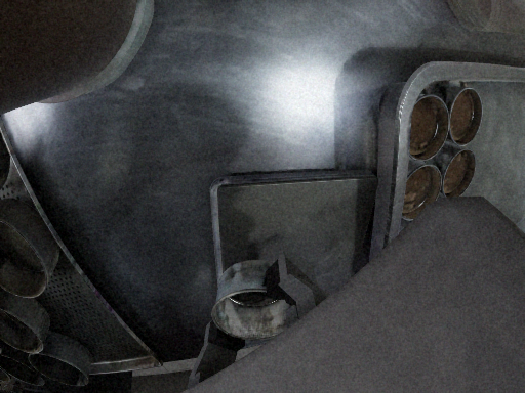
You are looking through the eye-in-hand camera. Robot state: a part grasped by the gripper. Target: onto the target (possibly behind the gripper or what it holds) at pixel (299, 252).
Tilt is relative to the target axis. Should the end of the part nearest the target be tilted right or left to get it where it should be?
left
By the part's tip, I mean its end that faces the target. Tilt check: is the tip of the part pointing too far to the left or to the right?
right
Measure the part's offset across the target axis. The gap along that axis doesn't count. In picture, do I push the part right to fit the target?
Yes
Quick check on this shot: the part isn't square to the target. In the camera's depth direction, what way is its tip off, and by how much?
Away from the camera, 4°
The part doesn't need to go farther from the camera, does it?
Yes, it does.
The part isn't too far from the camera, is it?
No, it isn't.
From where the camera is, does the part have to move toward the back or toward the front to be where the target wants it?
back
